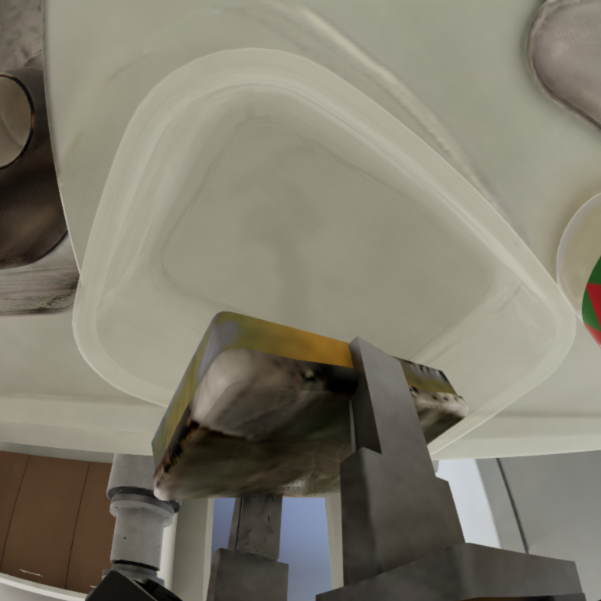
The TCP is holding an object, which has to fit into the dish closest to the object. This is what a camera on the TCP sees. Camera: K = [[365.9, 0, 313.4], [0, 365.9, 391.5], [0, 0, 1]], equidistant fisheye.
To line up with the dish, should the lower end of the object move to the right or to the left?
right
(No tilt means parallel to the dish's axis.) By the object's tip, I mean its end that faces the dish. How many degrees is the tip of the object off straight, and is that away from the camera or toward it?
7°, toward the camera
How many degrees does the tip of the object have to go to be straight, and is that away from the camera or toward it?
7°, away from the camera
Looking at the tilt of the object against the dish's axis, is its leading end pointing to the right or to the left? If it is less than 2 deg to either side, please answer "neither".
left
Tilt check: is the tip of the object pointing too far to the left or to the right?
left
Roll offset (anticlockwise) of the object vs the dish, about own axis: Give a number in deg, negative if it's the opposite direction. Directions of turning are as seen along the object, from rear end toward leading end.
0
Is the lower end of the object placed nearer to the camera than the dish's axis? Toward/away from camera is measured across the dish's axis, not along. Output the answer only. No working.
no
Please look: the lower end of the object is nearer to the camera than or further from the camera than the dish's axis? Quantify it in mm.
further, 9.7 mm
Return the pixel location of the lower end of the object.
[304, 404]
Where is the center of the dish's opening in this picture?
[349, 349]
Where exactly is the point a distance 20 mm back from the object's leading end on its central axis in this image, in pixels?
[321, 456]
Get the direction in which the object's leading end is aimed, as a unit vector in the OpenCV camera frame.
[-0.29, -0.80, 0.52]
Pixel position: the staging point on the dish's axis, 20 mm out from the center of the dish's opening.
[357, 395]
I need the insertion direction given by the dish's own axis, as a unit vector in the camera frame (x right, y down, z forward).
[-0.06, -0.78, 0.62]
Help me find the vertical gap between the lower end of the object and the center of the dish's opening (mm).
13.8 mm
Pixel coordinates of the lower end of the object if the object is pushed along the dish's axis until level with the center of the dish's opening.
[302, 373]
